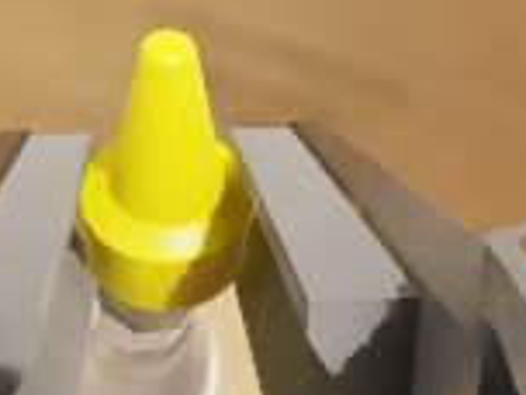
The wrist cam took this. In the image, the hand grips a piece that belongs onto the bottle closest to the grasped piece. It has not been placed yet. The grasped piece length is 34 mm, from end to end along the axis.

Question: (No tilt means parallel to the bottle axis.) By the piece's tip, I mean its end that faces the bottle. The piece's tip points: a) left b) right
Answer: b

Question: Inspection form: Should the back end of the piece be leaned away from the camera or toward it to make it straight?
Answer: The back end should be leaned 8° toward the camera.

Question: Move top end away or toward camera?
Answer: toward

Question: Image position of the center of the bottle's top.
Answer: [147, 282]

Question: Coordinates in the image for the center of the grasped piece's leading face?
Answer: [165, 245]

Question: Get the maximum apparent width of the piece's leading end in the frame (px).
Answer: 160

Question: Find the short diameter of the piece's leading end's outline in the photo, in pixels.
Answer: 130

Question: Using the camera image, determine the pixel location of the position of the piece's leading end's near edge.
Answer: [138, 310]

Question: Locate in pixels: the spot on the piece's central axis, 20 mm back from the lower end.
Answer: [167, 139]

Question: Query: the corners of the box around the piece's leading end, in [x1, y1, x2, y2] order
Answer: [84, 183, 244, 314]

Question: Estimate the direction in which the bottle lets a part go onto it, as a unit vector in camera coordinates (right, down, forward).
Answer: [-0.12, 0.26, 0.96]

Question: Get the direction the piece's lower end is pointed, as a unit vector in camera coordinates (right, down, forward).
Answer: [0.02, 0.45, 0.89]

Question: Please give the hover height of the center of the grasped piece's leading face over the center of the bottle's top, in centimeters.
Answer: 1.39

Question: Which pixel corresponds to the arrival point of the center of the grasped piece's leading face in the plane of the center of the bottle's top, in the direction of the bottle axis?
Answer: [149, 285]
